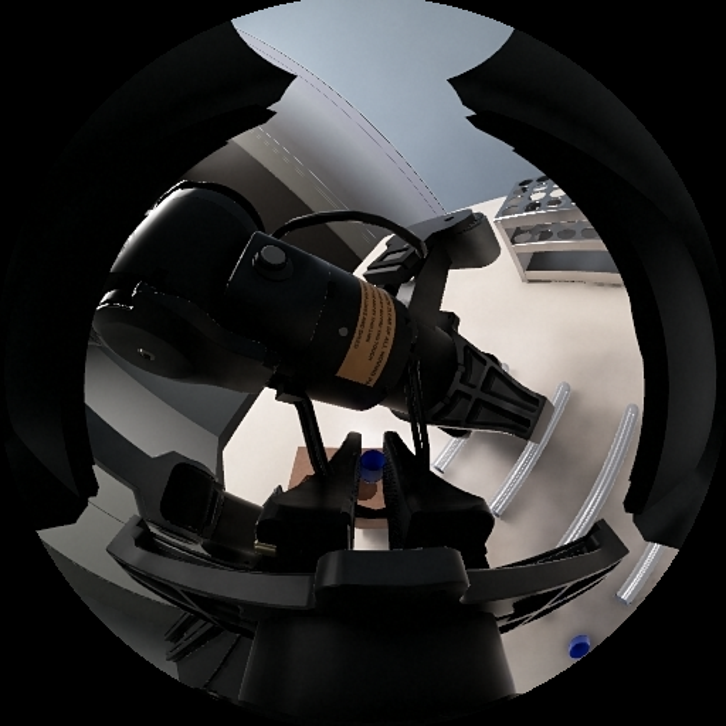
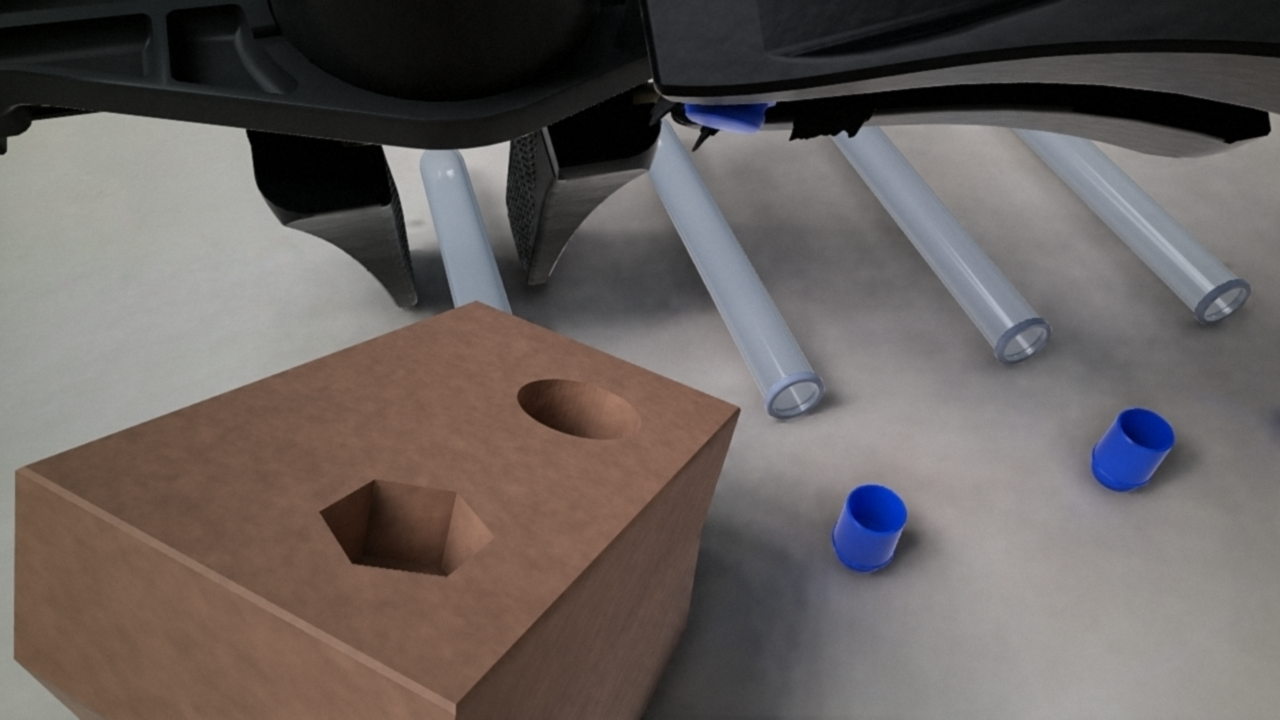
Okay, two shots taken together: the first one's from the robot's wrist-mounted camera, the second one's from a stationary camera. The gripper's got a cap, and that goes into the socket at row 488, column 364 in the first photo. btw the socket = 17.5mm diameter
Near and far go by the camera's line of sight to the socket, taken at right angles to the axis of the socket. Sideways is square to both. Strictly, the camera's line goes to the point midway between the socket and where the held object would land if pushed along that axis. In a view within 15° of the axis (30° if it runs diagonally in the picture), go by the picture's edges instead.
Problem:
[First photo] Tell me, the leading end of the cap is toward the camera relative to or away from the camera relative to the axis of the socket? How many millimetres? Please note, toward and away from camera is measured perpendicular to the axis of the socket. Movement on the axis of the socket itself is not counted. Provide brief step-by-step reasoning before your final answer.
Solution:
The first photo: leading end at (371, 475), socket at (364, 488)
The second photo: leading end at (721, 125), socket at (579, 407)
Let g be the gap along the axis, d the offset away from the first photo's camera, and s the offset to the right in the first photo
s ≈ 7.8 mm
In the first photo it looks 3.4 mm out along the axis: 0.36 g + 0.93 d - 0.06 s = 3.4
In the second photo it looks 41.2 mm out along the axis: 0.91 g - 0.11 d + 0.41 s = 41.2
Solving: g = 40.4 mm, d = -11.5 mm
So: Toward, 11.5 mm
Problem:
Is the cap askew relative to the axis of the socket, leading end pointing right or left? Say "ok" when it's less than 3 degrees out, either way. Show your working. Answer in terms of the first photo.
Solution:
Leading end at (371, 475)
10 mm back along its center line: (372, 466)
If it were straight, that would be at (367, 468)
The difference has a component of 5.2 px right
At about 2.08 px/mm, that's 5.2 / 2.08 = 2.5 mm
Its back end leans asin(2.5 / 10) = 14° that way, so its leading end points left
So: Left
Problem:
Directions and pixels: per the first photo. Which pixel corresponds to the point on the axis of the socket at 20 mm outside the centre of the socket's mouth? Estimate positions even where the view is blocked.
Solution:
(357, 478)
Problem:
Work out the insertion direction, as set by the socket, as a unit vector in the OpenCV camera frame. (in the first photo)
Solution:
[0.21, 0.70, 0.68]
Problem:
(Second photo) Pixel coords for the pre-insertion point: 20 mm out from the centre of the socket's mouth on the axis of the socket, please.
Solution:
(614, 272)
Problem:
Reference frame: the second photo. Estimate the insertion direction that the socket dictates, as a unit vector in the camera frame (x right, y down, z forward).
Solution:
[-0.25, 0.90, 0.36]
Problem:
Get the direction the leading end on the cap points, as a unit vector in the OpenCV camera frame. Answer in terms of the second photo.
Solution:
[-0.21, 0.97, 0.12]
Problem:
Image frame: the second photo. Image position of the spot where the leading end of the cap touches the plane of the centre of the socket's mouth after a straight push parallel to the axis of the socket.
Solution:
(645, 393)
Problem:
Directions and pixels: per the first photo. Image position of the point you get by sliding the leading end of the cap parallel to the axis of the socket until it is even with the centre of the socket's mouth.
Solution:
(383, 495)
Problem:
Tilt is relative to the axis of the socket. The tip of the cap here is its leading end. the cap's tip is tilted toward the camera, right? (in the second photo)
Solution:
yes
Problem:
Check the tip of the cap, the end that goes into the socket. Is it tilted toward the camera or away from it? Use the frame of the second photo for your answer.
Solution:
Toward the camera
